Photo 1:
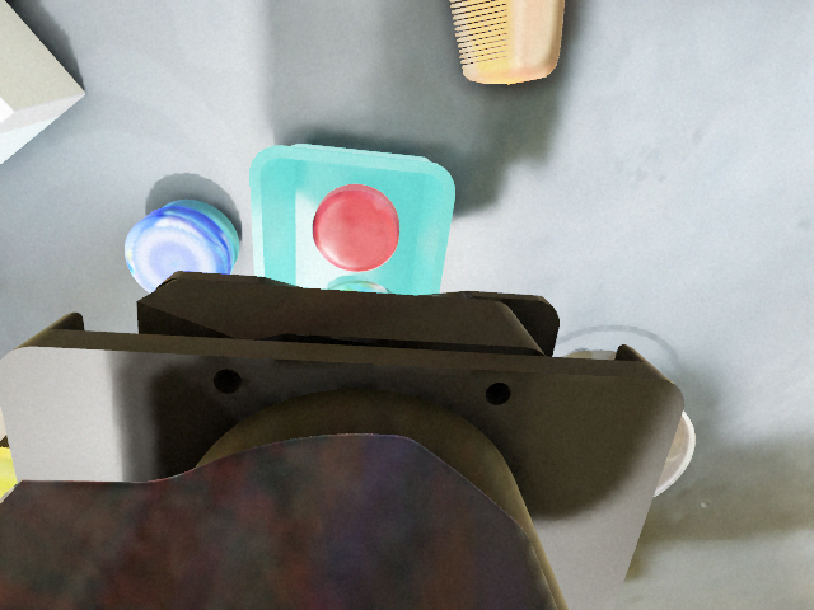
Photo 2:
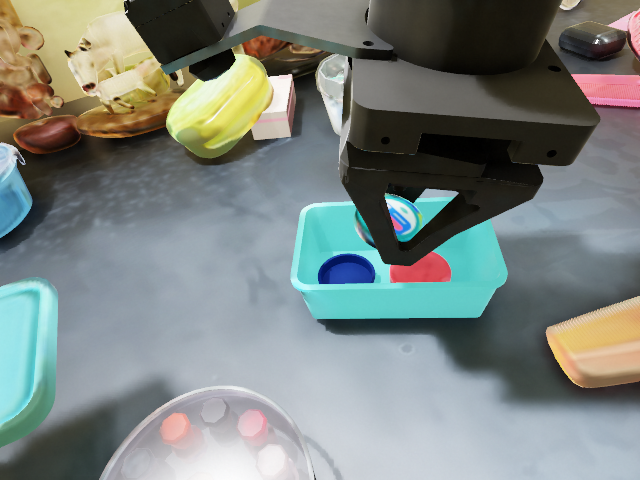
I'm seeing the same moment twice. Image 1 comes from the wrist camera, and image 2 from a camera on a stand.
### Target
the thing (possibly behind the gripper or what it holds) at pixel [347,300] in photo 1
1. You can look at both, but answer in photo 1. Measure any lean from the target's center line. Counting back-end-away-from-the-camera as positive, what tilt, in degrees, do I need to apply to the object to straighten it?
16 degrees
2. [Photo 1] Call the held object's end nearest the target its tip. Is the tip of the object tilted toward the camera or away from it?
away
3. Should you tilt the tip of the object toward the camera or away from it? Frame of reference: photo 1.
toward
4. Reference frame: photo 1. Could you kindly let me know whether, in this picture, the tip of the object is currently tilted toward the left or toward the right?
The tip is tilted toward the left.
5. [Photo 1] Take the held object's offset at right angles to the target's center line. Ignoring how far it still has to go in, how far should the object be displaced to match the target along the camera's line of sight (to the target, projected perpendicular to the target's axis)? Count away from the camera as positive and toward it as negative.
-2.0 mm
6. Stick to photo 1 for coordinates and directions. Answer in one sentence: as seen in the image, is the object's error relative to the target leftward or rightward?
Its error is rightward.
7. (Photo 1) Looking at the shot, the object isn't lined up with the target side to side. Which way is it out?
Right
